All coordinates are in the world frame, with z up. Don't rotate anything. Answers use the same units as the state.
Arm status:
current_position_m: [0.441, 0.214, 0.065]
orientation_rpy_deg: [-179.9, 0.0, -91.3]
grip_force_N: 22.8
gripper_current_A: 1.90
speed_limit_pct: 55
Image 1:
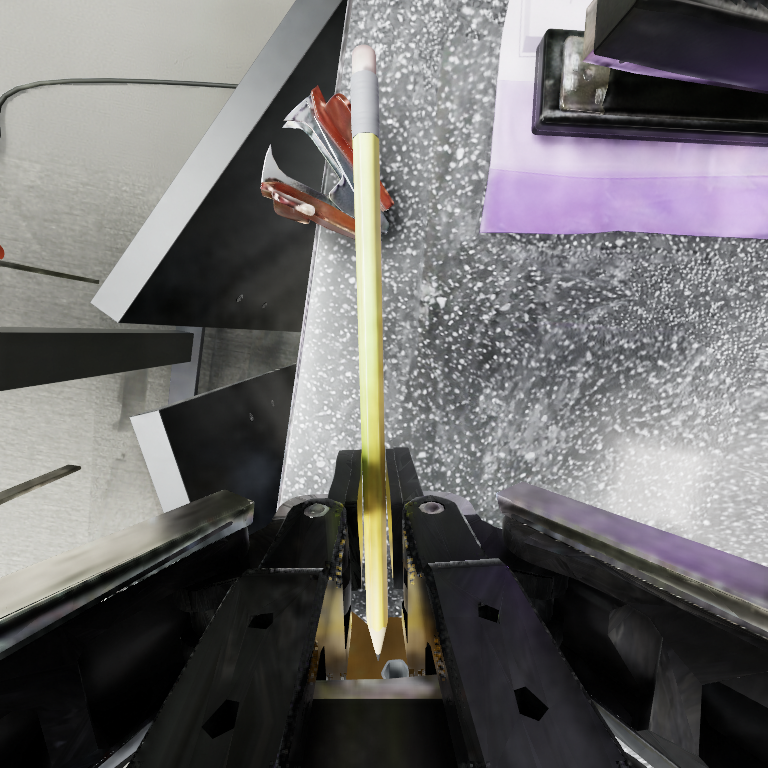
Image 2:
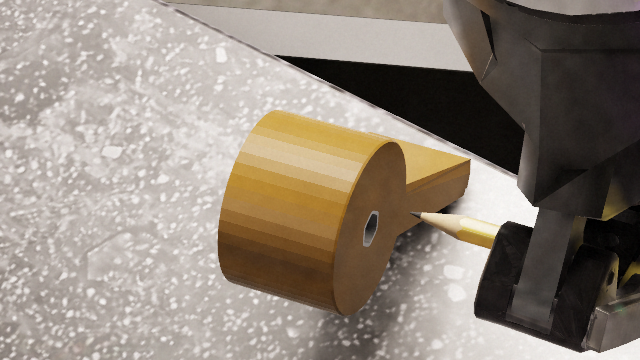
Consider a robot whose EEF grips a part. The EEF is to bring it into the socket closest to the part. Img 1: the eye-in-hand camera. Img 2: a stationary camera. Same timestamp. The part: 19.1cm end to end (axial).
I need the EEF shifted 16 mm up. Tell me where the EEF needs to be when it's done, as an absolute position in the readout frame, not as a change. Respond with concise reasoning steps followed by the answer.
Now at [0.441, 0.214, 0.065]
Move by [0.000, 0.000, 0.016]
x: 0.441 + 0.000 = 0.441
y: 0.214 + 0.000 = 0.214
z: 0.065 + 0.016 = 0.081
Answer: [0.441, 0.214, 0.081]
